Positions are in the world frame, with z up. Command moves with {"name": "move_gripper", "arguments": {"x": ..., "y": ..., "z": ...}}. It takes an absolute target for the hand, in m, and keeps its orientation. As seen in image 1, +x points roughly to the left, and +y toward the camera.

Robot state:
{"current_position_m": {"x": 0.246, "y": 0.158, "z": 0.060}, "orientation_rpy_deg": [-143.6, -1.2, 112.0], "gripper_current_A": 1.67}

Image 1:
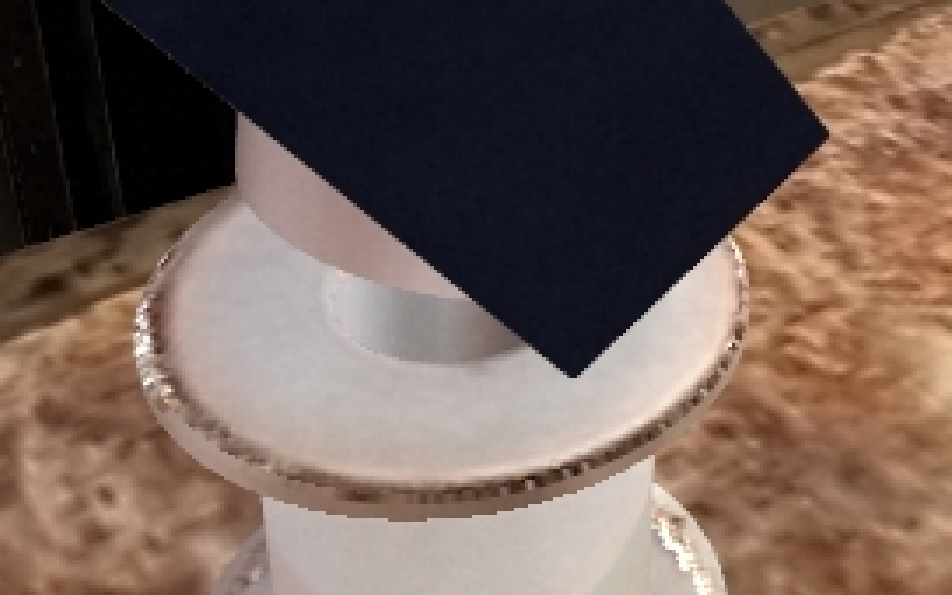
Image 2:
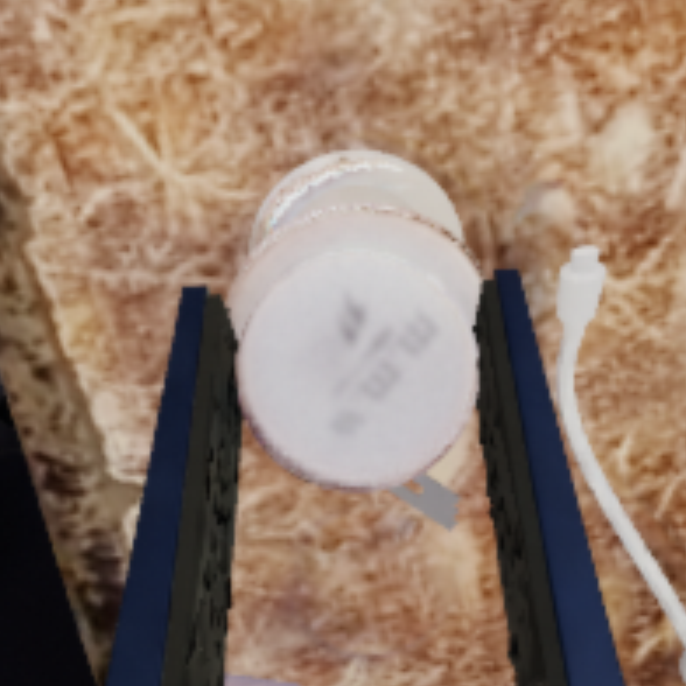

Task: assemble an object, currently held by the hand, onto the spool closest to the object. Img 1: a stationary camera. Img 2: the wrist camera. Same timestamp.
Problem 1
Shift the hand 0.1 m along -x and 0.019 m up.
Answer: {"name": "move_gripper", "arguments": {"x": 0.146, "y": 0.158, "z": 0.079}}
